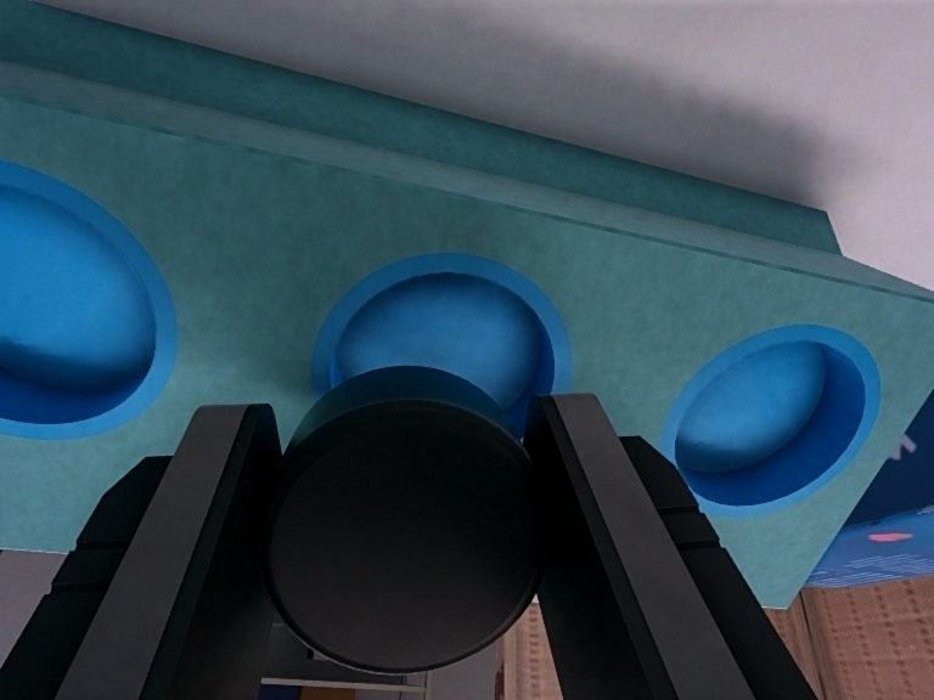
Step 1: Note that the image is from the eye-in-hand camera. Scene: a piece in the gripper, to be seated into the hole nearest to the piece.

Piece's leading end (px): (406, 481)
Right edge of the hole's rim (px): (554, 370)
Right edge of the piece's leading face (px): (524, 468)
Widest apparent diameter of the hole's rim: 225 px
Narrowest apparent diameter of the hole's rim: 196 px
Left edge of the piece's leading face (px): (284, 495)
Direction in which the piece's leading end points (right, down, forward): [-0.11, -0.19, 0.97]
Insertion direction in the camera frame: [-0.11, -0.43, 0.89]
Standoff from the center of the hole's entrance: 15.7 mm
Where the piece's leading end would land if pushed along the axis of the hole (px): (405, 415)
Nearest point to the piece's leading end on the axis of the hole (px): (454, 440)
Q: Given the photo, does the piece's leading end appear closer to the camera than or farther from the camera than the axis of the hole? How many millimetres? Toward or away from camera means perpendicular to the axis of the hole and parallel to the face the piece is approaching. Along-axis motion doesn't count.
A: Farther, 5.5 mm
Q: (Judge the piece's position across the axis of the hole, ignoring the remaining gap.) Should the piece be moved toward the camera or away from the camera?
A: toward the camera
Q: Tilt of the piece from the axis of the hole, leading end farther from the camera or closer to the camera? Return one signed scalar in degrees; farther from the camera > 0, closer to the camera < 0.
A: 15
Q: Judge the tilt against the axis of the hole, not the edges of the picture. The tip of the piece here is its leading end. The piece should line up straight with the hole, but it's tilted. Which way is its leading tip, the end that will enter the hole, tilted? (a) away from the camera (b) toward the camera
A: a
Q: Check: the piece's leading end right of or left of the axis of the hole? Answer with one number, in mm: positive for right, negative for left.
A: -6.5
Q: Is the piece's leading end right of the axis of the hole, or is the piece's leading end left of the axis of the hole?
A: Left
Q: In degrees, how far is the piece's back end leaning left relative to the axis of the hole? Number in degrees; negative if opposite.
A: -1
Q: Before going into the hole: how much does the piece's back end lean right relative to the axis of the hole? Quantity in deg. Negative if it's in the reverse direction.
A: 1
